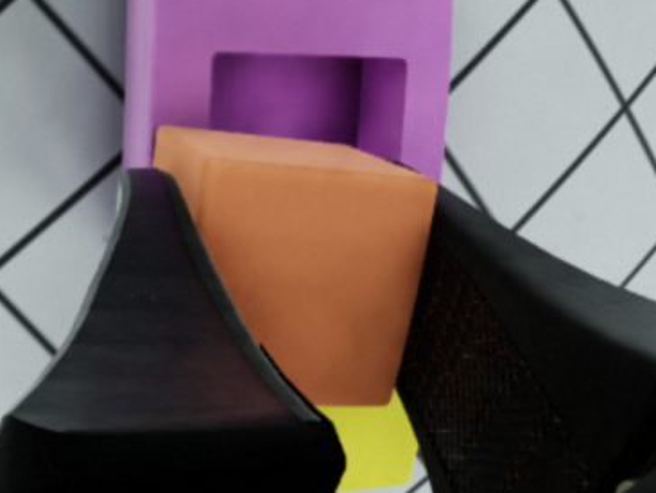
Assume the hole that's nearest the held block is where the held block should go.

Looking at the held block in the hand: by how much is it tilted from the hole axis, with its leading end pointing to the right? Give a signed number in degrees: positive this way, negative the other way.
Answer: -1
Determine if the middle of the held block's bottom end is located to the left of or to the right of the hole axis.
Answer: Left
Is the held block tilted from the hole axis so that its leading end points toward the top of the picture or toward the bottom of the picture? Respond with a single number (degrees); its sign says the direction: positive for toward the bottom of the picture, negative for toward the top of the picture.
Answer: 1
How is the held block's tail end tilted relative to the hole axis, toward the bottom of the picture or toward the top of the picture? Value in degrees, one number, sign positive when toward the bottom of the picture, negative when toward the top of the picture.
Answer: -1
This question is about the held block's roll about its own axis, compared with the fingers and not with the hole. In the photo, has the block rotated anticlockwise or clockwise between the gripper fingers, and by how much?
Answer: It has rotated 6° clockwise between the fingers.
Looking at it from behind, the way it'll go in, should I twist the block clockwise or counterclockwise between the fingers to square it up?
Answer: counterclockwise
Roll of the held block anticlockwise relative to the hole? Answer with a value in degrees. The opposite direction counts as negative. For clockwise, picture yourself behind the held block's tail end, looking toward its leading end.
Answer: -5
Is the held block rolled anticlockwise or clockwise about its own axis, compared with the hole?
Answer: Clockwise
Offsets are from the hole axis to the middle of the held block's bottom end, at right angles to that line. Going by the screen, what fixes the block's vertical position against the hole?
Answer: Bring it higher
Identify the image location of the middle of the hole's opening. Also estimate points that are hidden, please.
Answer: (308, 158)
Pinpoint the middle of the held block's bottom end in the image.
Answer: (241, 232)
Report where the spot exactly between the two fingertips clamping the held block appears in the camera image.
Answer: (263, 217)
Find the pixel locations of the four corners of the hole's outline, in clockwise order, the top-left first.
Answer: (212, 51), (407, 58), (390, 254), (200, 258)
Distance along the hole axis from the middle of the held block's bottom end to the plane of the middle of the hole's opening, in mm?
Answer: 1.0 mm
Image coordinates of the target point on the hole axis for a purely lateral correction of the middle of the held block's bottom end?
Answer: (309, 159)
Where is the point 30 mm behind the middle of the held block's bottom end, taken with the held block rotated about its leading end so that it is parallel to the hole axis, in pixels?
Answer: (297, 291)
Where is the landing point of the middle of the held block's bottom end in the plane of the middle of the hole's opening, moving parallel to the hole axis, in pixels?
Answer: (239, 230)
